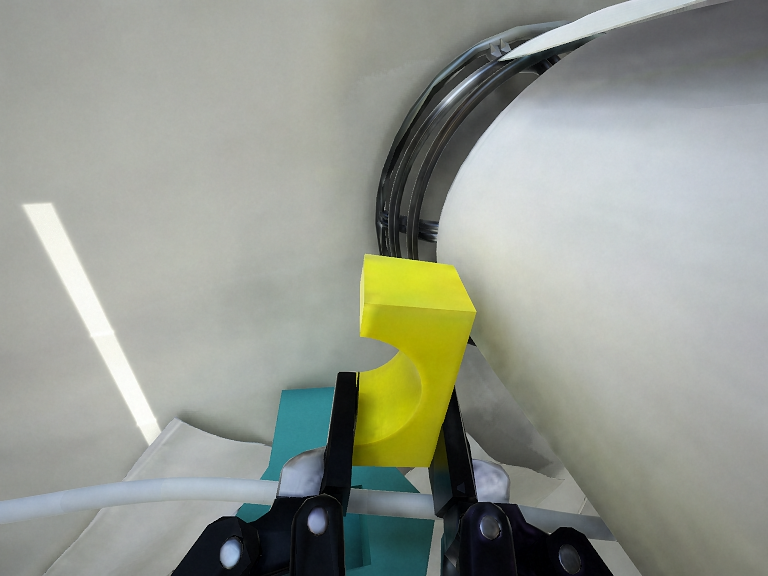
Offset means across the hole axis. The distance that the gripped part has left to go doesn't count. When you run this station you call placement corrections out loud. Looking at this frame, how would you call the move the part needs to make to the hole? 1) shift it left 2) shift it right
1
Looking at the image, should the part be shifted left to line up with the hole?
Yes
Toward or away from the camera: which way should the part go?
Toward the camera
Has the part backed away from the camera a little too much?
Yes
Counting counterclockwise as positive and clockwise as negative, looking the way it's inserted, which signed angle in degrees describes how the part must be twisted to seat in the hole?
10.6°
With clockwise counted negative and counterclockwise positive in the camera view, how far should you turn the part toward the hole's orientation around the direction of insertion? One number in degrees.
+10.6°
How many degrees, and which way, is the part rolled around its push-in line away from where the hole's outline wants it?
10.6° clockwise.
